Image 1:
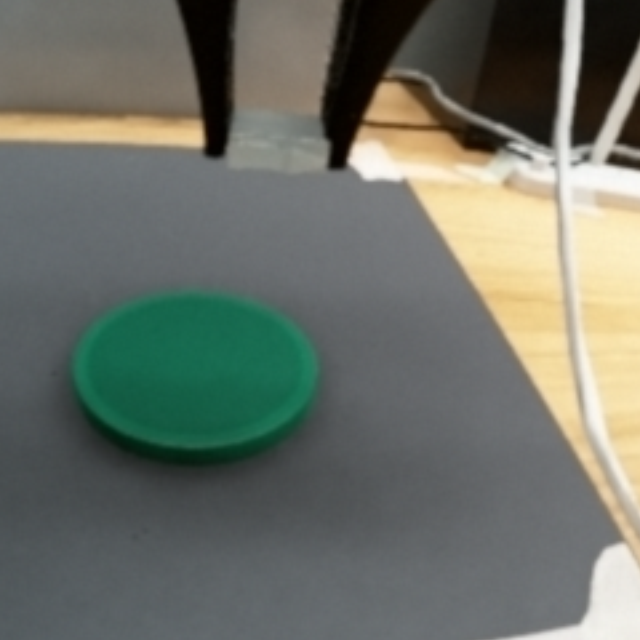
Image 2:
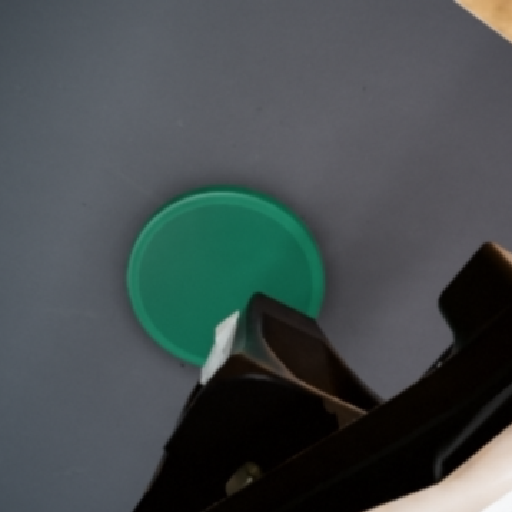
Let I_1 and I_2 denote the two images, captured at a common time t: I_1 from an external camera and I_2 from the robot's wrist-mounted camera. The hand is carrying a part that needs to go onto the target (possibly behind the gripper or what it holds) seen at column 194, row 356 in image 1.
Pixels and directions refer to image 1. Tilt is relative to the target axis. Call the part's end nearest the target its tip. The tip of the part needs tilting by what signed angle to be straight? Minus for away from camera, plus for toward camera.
+3°
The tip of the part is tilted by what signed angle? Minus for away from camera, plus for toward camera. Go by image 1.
-3°
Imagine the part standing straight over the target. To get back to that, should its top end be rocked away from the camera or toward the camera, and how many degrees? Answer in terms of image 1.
Away from the camera, 3 degrees.
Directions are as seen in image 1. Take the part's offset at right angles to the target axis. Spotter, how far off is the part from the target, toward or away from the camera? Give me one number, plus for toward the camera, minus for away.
+5.9 mm
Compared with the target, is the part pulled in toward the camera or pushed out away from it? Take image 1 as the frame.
Pulled in
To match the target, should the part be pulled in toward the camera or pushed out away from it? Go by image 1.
Pushed out
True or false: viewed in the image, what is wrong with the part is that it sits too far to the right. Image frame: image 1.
True
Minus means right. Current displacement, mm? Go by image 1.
-21.6 mm
